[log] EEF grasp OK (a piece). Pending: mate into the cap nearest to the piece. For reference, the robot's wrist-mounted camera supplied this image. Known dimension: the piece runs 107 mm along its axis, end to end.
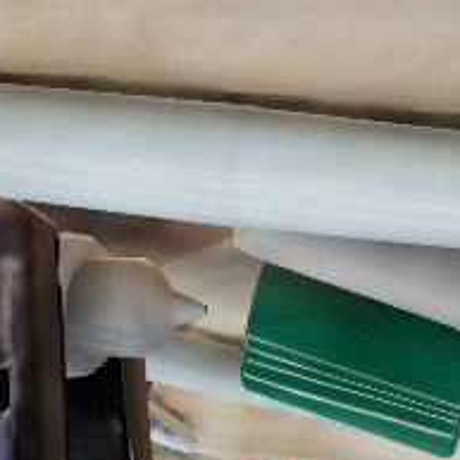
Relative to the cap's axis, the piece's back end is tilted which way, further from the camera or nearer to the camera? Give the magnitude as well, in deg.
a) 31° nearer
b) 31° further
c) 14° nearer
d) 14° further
d
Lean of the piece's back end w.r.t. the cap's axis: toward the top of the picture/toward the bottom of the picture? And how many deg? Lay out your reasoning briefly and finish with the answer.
Leading end at [206, 309]
10 mm back along its center line: [128, 308]
If it were straight, that would be at [122, 291]
The difference has a component of 15.1 px toward the bottom of the picture
At about 8.45 px/mm, that's 15.1 / 8.45 = 1.8 mm
Its back end leans asin(1.8 / 10) = 10° that way, so its leading end points toward the top of the picture
Answer: down, 10°
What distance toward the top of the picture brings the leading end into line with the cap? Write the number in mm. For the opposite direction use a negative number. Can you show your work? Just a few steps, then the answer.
Leading end at [206, 309], cap at [258, 320]
Gap along the axis ≈ 6.0 mm
Pushed straight in, it lands at [258, 320]
Its miss has a component of 0.6 px toward the bottom of the picture
Scale that way ≈ 8.96 px/mm
Offset = 0.6 / 8.96 = 0.1 mm
Answer: 0.1
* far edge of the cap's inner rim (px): [266, 321]
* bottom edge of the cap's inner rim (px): [245, 382]
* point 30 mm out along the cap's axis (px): [13, 267]
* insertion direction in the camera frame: [0.91, 0.18, -0.37]
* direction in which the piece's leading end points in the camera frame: [0.82, -0.03, -0.57]
